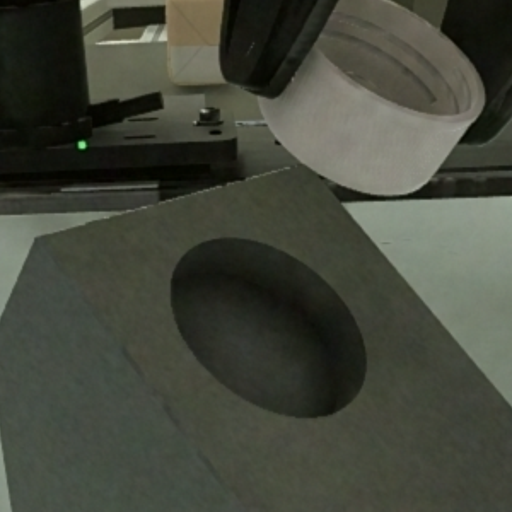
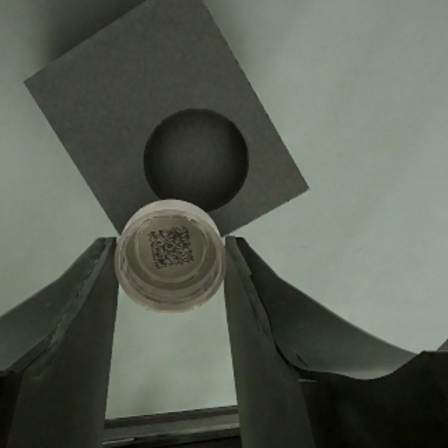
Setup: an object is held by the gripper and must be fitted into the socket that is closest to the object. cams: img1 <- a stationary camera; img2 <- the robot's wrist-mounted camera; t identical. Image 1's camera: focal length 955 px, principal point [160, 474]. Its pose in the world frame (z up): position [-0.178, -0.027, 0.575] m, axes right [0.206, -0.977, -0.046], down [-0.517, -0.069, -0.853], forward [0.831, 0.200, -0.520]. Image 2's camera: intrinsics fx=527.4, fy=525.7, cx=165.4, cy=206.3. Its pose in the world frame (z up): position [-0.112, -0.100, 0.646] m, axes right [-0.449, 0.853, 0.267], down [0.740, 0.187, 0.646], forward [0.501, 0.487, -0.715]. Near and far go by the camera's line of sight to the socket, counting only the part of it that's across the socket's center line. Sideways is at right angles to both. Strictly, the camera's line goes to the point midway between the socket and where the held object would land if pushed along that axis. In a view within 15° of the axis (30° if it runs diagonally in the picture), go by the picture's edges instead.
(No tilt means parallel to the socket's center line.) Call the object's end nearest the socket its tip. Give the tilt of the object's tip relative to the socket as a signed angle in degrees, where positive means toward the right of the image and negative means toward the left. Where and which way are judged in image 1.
+5°
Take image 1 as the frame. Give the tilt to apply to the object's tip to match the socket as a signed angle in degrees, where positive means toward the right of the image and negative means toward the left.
-5°
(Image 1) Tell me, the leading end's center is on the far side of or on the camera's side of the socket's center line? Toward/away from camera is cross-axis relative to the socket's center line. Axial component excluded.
far side
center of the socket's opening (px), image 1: [271, 323]
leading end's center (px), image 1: [342, 133]
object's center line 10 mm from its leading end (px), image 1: [376, 75]
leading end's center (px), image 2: [171, 246]
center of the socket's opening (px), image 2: [195, 161]
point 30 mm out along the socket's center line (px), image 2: [192, 174]
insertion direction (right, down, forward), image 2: [0.08, -0.19, 0.98]
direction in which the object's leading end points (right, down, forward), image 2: [0.03, -0.26, 0.96]
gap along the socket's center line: 19 mm
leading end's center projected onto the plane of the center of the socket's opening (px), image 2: [175, 230]
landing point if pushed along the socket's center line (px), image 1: [280, 221]
